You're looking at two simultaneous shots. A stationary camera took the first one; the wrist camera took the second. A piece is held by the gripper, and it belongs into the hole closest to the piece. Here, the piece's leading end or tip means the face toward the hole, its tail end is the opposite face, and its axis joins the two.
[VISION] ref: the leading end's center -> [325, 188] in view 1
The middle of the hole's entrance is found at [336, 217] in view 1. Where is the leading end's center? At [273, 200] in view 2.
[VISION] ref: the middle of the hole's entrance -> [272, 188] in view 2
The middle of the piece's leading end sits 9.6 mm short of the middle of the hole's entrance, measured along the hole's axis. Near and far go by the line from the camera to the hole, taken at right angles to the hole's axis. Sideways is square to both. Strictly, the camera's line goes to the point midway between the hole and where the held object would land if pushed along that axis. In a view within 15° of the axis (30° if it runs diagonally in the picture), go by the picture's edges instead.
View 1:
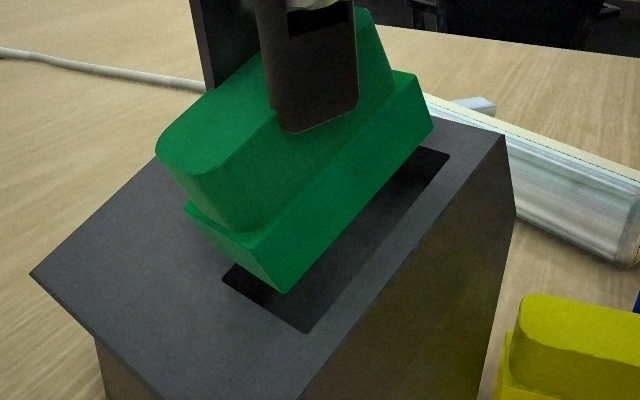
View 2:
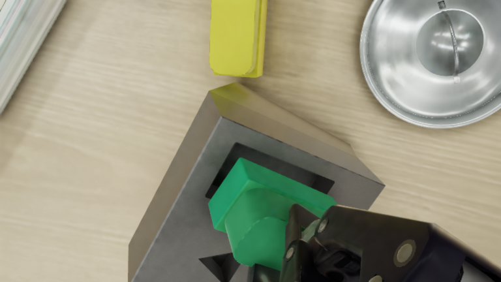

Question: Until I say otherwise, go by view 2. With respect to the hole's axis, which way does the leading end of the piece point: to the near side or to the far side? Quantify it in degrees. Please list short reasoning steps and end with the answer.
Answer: Leading end at [273, 200]
10 mm back along its center line: [278, 213]
If it were straight, that would be at [279, 211]
The difference has a component of 0.8 px to the far side
At about 1.51 px/mm, that's 0.8 / 1.51 = 0.5 mm
Its tail end leans asin(0.5 / 10) = 3° that way, so its leading end points to the near side
Final answer: Near side, 3°
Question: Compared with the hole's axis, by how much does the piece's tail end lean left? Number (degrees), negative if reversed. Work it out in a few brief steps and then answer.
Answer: Leading end at [273, 200]
10 mm back along its center line: [278, 213]
If it were straight, that would be at [279, 211]
The difference has a component of 0.7 px left
At about 1.97 px/mm, that's 0.7 / 1.97 = 0.4 mm
Its tail end leans asin(0.4 / 10) = 2° that way, so its leading end points right
Final answer: 2
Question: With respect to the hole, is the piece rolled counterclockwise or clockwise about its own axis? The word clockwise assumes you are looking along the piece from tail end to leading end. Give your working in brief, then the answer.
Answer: Across its leading end, its midline runs from [256, 222] to [290, 178]
Matched to the hole, that would run from [258, 222] to [288, 177]
So it's rolled about 3° clockwise
Final answer: Clockwise
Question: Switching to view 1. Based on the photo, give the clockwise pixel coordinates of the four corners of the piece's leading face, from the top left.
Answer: [356, 104], [436, 126], [284, 295], [215, 249]
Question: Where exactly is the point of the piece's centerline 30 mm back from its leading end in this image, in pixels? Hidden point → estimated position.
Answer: [279, 107]
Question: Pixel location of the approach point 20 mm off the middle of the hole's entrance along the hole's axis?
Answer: [313, 169]
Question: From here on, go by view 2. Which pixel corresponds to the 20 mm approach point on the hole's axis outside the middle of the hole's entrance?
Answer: [284, 210]
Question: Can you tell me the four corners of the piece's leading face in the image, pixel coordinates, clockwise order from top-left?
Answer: [240, 156], [333, 197], [300, 237], [207, 204]
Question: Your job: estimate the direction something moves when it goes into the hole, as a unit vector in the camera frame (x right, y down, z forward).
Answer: [-0.25, -0.44, 0.86]
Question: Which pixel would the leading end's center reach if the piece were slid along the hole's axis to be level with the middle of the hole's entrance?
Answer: [267, 190]
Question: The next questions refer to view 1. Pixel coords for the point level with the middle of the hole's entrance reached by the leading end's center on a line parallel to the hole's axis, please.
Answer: [335, 210]
